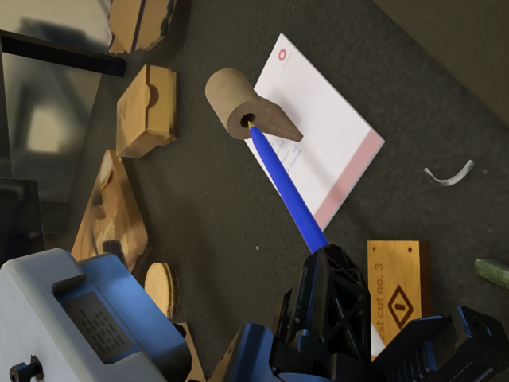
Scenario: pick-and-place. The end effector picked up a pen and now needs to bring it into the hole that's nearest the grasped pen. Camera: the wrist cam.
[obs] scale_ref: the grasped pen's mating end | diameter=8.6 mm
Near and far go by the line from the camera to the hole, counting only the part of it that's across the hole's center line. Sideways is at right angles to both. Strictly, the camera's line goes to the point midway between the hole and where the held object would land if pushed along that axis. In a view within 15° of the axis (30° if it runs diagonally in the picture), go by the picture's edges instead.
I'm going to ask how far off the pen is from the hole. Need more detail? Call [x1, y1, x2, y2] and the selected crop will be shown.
[210, 80, 310, 180]
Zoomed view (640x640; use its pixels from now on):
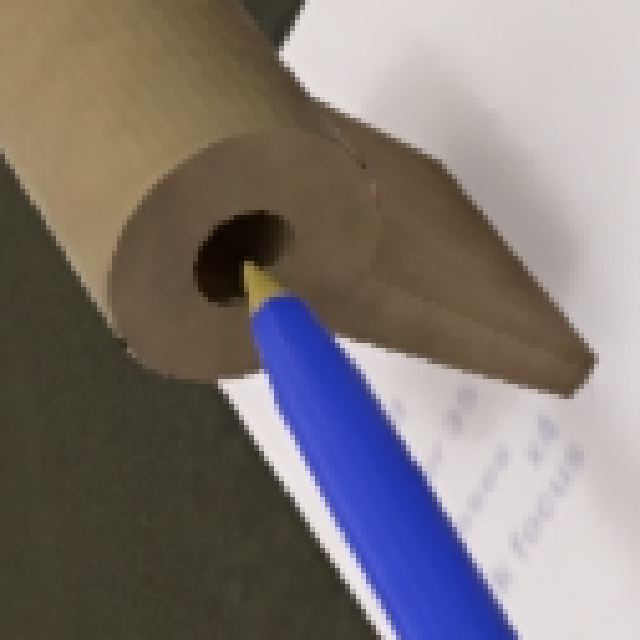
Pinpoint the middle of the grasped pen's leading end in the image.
[247, 266]
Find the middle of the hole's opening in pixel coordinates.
[245, 259]
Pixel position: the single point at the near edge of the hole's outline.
[220, 223]
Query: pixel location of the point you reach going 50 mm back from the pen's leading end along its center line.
[417, 571]
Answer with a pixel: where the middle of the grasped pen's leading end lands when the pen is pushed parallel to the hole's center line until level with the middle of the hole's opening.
[244, 261]
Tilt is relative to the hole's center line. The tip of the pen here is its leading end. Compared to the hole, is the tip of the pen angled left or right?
Right.
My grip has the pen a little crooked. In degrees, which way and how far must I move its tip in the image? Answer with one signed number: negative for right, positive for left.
3.2°
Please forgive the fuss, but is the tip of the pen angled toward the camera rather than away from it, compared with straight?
No
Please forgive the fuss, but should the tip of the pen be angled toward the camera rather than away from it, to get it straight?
Yes
